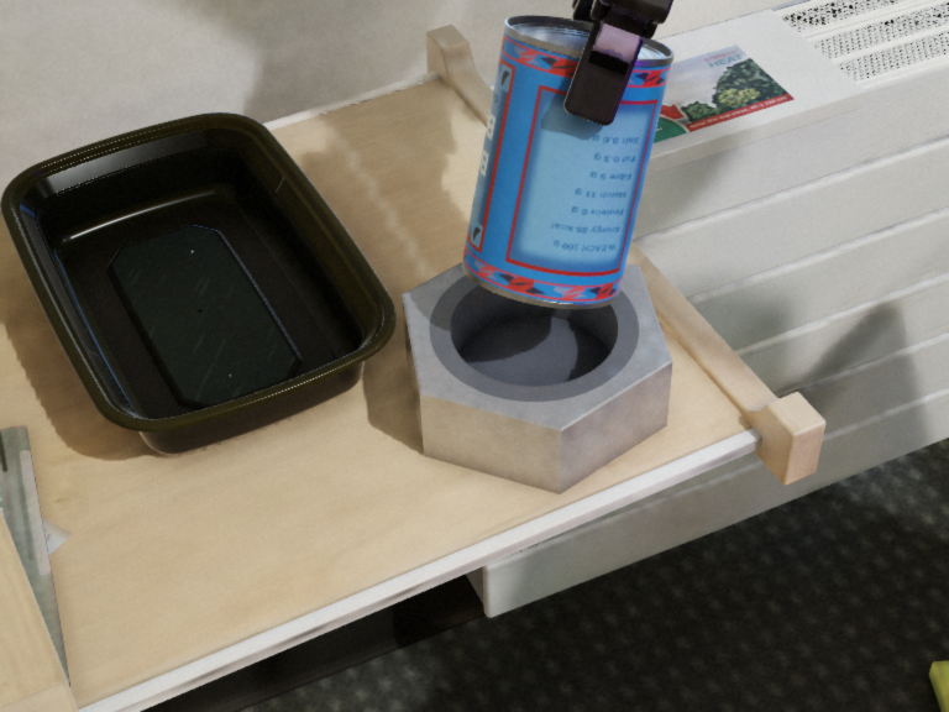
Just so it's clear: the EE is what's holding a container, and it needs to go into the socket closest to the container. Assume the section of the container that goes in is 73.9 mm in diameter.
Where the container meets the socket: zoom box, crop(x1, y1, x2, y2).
crop(250, 10, 720, 480)
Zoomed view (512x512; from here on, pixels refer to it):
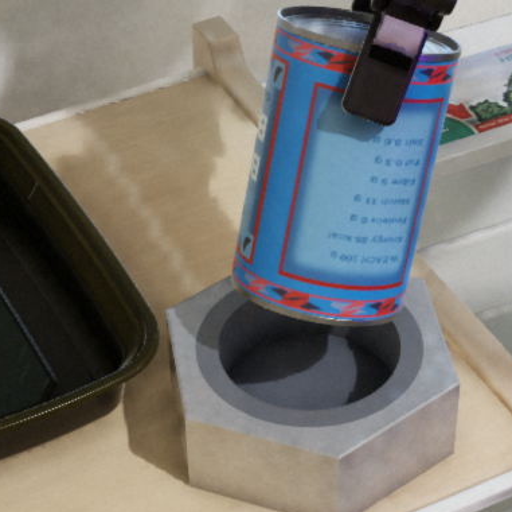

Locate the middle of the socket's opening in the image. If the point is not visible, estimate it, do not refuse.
(309, 345)

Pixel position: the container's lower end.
(315, 293)

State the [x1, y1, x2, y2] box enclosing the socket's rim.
[218, 284, 400, 409]

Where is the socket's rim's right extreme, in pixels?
(400, 345)

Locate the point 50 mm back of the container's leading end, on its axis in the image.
(338, 180)

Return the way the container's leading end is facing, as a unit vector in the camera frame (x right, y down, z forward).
[-0.17, 0.91, 0.37]

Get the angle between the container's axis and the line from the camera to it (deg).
71.3°

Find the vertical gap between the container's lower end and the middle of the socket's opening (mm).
26 mm

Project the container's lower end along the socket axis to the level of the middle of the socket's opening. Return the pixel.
(315, 338)

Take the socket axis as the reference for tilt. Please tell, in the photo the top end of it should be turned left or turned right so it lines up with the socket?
left

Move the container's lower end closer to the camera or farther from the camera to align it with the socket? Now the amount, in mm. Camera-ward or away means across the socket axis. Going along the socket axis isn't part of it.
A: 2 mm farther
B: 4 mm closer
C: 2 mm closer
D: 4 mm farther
B

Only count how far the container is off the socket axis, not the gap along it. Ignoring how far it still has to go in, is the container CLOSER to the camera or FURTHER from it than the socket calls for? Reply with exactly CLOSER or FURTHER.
FURTHER

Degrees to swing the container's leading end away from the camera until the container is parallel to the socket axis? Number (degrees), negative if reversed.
22.5

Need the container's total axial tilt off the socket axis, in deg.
24.8°
